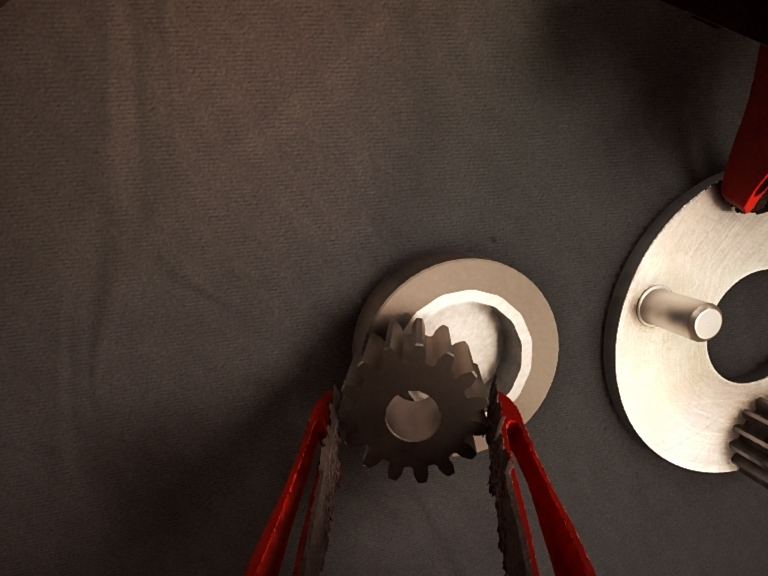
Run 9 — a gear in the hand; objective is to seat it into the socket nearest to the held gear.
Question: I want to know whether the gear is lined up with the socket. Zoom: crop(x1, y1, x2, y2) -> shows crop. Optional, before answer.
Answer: crop(180, 130, 620, 570)
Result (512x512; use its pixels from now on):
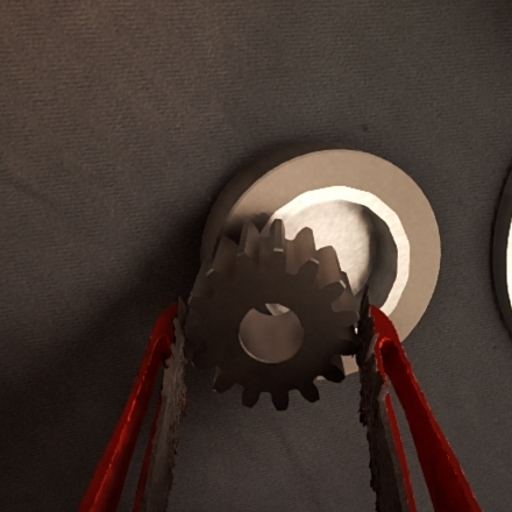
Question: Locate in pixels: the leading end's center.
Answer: (272, 290)
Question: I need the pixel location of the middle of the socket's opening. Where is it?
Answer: (330, 270)
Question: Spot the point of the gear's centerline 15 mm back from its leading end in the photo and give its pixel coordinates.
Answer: (271, 313)
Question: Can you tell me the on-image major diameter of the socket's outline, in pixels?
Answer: 146
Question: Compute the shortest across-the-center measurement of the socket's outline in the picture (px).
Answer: 129
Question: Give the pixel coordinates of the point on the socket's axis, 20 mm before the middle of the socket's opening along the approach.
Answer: (358, 297)
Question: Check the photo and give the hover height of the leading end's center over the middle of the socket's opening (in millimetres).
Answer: 6.8
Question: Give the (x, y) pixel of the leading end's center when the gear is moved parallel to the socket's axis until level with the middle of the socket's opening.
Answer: (266, 281)
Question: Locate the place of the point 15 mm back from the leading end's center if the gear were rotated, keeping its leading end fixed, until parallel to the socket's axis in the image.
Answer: (288, 313)
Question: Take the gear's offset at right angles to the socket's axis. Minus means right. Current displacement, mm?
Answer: 20.1 mm
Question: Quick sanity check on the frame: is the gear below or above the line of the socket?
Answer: Below
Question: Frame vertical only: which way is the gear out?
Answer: Toward the bottom
